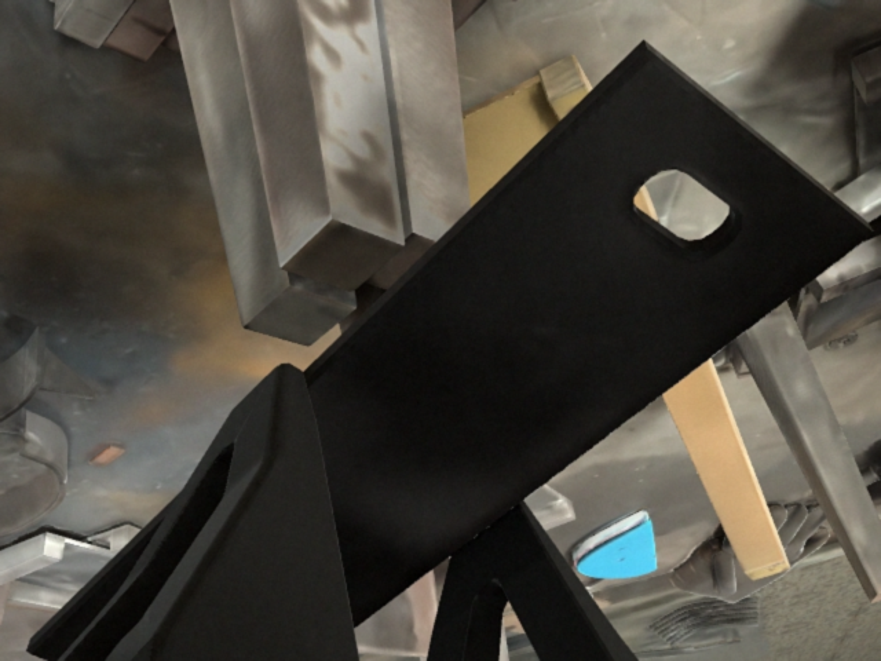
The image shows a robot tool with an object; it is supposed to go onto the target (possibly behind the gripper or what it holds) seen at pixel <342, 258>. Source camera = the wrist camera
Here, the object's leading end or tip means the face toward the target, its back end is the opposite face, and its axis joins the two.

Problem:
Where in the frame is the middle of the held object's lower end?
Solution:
(376, 462)

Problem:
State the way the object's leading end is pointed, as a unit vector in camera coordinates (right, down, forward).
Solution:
[-0.02, -0.63, 0.78]

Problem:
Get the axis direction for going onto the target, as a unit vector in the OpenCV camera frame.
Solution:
[-0.18, -0.84, 0.52]

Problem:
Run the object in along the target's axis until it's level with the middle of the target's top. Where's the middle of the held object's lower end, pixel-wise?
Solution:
(345, 268)

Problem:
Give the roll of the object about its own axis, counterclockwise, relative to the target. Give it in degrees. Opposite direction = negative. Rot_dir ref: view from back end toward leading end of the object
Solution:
-1

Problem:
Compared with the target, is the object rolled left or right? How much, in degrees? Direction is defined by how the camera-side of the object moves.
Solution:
Right, 1°

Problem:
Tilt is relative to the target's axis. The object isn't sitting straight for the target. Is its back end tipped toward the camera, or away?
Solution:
Toward

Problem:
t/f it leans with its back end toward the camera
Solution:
true

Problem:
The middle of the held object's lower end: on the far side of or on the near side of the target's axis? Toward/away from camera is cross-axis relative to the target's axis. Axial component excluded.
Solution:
Far side

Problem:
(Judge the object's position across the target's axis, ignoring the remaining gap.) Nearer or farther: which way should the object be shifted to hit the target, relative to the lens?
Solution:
Nearer

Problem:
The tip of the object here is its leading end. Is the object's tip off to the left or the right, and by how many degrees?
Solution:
The right, 8°

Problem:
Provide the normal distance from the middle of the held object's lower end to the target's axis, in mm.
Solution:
3.1 mm
